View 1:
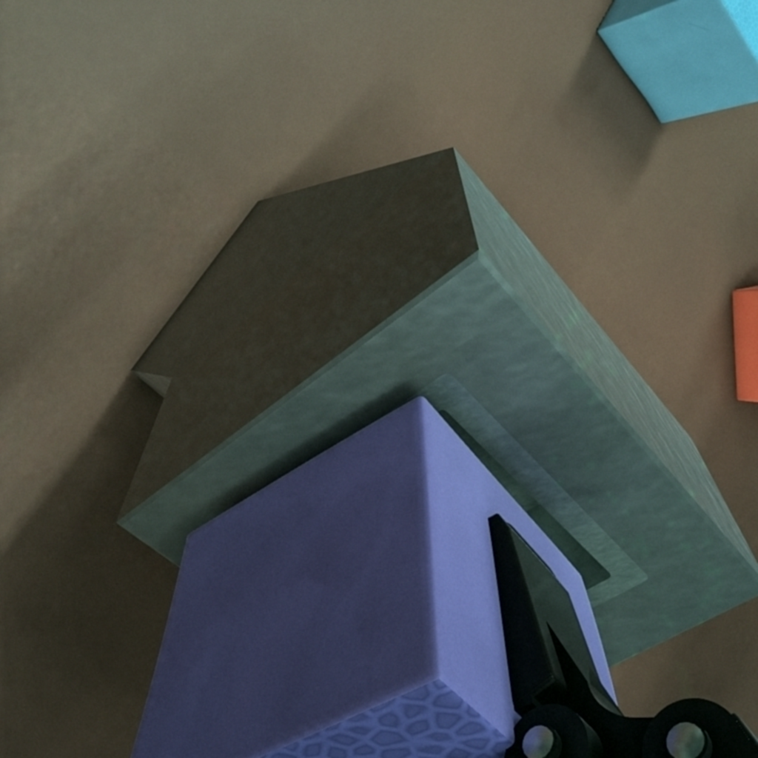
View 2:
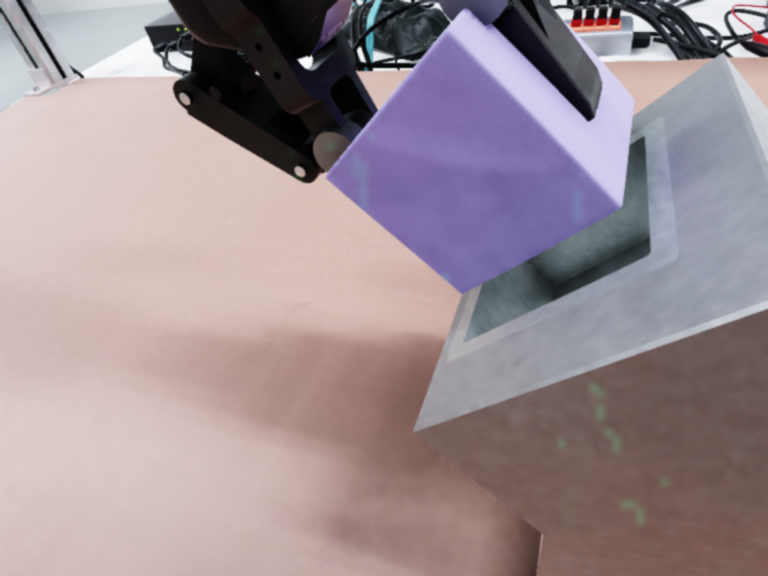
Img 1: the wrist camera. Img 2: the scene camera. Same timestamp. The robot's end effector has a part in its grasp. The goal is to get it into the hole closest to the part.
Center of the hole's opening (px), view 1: [421, 565]
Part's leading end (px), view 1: [388, 554]
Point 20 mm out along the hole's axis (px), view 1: [426, 636]
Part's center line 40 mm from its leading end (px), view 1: [389, 727]
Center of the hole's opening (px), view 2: [553, 240]
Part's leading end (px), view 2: [546, 200]
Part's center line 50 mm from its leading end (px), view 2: [437, 93]
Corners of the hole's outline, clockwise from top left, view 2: [498, 233], [645, 134], [650, 254], [462, 346]
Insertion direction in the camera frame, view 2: [0.74, 0.64, 0.23]
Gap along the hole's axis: 7.3 mm
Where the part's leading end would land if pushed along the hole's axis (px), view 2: [561, 215]
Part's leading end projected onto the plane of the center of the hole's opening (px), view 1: [388, 530]

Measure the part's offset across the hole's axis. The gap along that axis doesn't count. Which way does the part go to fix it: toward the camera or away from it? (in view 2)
Toward the camera, 11.4 mm.

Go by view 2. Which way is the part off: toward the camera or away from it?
Away from the camera, 11.4 mm.

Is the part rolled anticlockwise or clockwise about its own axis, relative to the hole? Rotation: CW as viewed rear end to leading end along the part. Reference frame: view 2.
Clockwise

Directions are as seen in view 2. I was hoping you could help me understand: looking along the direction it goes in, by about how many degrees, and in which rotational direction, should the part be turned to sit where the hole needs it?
4° counterclockwise

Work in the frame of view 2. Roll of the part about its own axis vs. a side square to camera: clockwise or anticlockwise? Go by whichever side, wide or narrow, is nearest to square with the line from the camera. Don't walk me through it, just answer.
Clockwise

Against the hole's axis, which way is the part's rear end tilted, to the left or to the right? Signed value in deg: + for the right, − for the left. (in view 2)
-1
